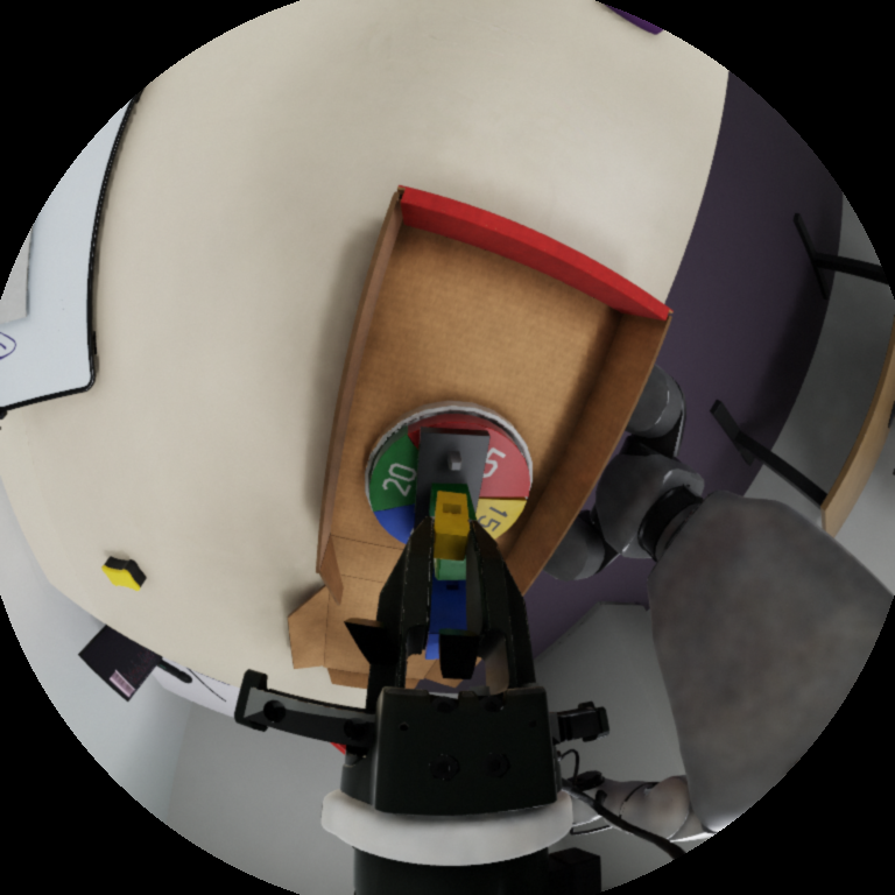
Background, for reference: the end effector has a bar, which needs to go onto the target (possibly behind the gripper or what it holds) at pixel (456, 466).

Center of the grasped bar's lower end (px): x=450, y=504
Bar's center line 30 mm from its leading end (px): x=449, y=535
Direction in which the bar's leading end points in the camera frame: [0.01, -0.26, 0.96]
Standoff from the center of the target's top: 24.2 mm
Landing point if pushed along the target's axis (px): x=445, y=478
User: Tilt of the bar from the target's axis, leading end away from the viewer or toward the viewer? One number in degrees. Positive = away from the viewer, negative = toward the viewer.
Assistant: 13
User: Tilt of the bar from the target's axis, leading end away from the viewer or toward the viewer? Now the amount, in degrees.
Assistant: Away, 13 degrees
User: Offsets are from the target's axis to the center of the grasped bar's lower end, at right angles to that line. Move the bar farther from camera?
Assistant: No
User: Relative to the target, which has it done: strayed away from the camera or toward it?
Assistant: away
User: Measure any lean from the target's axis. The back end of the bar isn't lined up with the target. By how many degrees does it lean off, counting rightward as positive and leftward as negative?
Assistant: -4°
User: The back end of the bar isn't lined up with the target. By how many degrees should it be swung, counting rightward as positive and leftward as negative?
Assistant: +4°
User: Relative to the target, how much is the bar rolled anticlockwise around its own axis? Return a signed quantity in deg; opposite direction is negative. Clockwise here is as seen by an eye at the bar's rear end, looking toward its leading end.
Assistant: -2
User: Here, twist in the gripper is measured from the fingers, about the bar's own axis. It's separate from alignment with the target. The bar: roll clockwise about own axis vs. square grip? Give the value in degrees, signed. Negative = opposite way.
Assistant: 1
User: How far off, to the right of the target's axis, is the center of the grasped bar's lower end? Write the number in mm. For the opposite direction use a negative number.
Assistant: -7.0
